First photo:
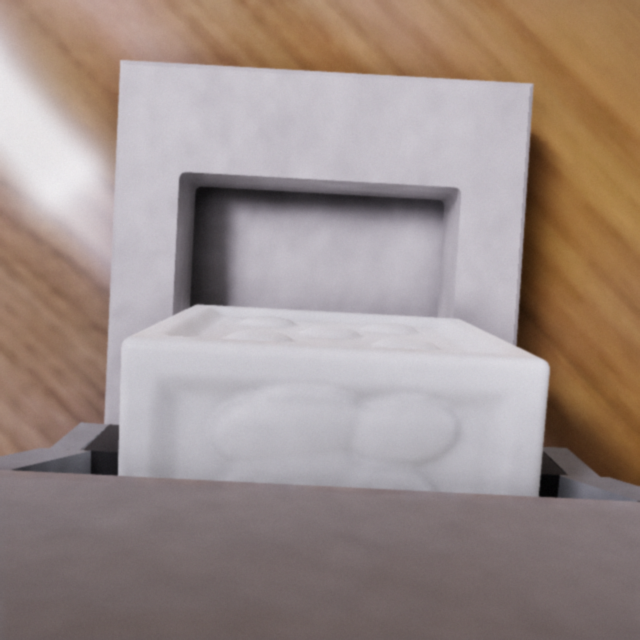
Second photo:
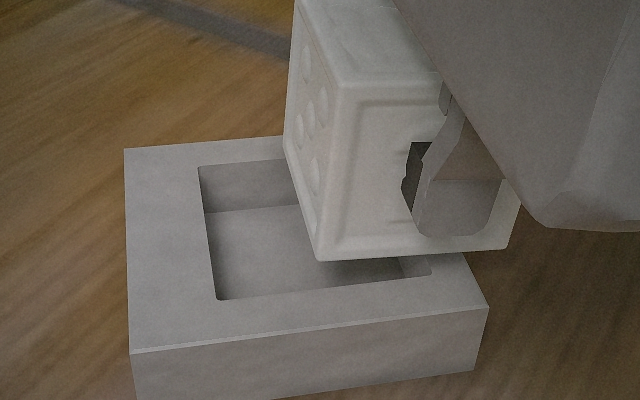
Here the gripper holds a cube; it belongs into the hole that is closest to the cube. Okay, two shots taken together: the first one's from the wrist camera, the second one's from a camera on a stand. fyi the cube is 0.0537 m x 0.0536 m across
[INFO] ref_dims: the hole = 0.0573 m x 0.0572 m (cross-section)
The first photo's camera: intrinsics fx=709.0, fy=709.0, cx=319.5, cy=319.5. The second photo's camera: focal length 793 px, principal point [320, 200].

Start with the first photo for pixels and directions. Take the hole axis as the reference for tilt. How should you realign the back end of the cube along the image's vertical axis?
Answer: Tilt it up
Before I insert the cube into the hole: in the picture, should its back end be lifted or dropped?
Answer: Lifted
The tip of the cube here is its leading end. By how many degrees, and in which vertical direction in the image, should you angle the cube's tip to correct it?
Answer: 3.6° down
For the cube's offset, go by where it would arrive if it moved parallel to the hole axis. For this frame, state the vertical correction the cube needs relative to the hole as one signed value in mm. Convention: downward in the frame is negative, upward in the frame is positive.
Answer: +24.6 mm
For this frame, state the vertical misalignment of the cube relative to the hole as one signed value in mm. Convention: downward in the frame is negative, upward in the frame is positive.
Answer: -24.6 mm
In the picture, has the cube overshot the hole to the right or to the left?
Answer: It has overshot to the right.
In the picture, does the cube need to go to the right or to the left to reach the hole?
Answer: It needs to go to the left.
